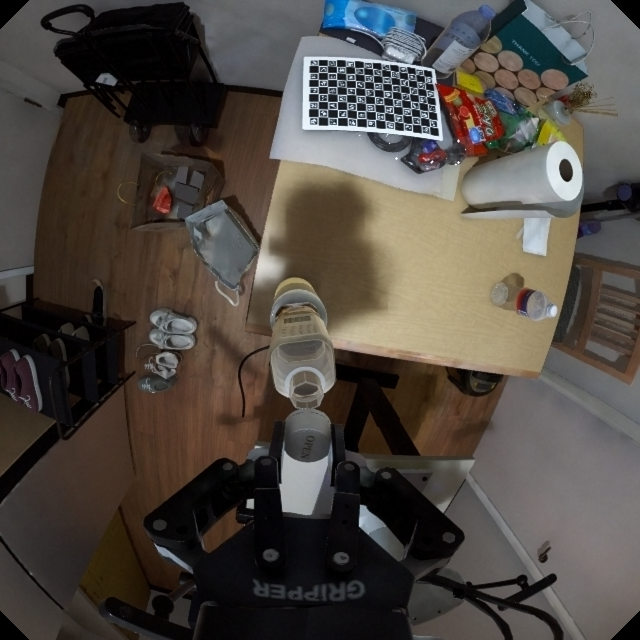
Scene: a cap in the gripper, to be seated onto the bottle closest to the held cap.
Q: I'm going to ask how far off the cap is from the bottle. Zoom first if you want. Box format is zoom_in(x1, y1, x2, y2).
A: zoom_in(260, 360, 360, 460)
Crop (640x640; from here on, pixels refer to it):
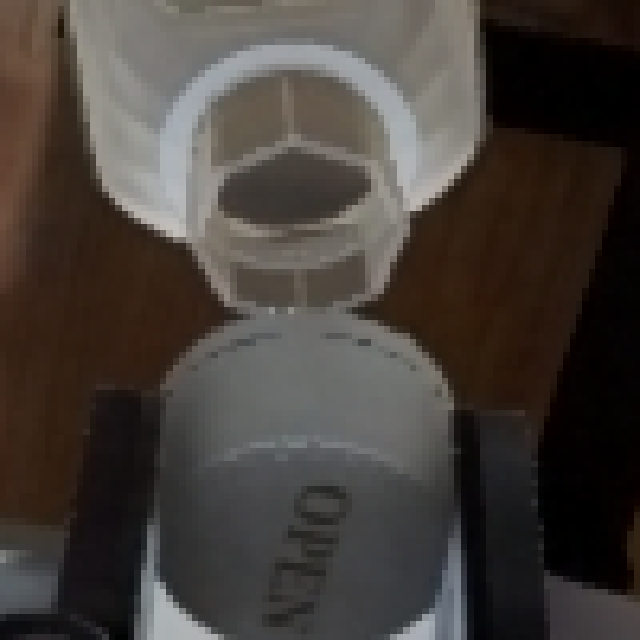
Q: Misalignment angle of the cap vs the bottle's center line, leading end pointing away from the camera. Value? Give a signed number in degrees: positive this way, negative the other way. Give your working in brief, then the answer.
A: Leading end at (305, 424)
20 mm back along its center line: (303, 554)
If it were straight, that would be at (318, 541)
The difference has a component of 11.3 px away from the camera
At about 7.99 px/mm, that's 11.3 / 7.99 = 1.4 mm
Its rear end leans asin(1.4 / 20) = 4° that way, so its leading end points toward the camera
Final answer: -4
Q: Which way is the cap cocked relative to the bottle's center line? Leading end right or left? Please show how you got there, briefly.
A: Leading end at (305, 424)
20 mm back along its center line: (303, 554)
If it were straight, that would be at (318, 541)
The difference has a component of 16.9 px left
At about 10.51 px/mm, that's 16.9 / 10.51 = 1.6 mm
Its rear end leans asin(1.6 / 20) = 5° that way, so its leading end points right
Final answer: right
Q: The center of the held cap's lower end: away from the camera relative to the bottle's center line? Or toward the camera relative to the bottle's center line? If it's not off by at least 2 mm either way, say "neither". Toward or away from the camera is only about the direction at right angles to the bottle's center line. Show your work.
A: Leading end at (305, 424), bottle at (297, 234)
Gap along the axis ≈ 29.7 mm
Pushed straight on, it lands at (290, 282)
Its miss has a component of 46.8 px away from the camera
Scale that way ≈ 7.33 px/mm
Offset = 46.8 / 7.33 = 6.4 mm
Final answer: away
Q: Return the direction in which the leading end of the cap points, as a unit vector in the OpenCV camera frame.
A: [-0.02, -0.32, 0.95]
